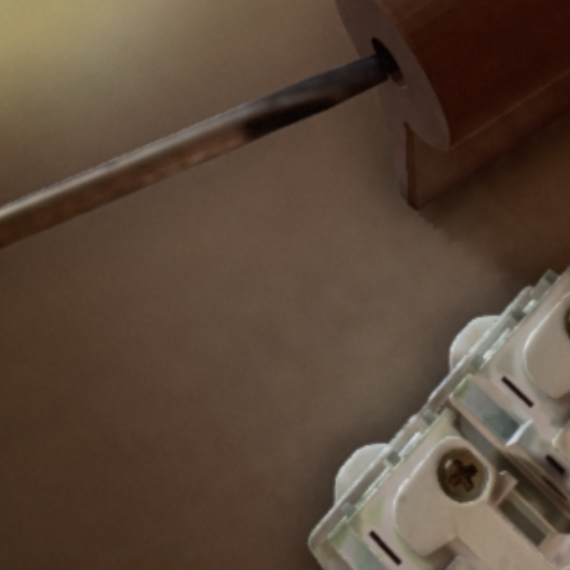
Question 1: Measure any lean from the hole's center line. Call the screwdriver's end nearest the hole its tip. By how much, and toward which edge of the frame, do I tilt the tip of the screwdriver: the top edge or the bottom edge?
8.7° toward the top edge
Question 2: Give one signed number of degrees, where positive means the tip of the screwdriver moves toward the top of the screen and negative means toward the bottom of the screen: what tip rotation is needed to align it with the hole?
8.7
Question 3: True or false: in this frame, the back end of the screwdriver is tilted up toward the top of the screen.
True
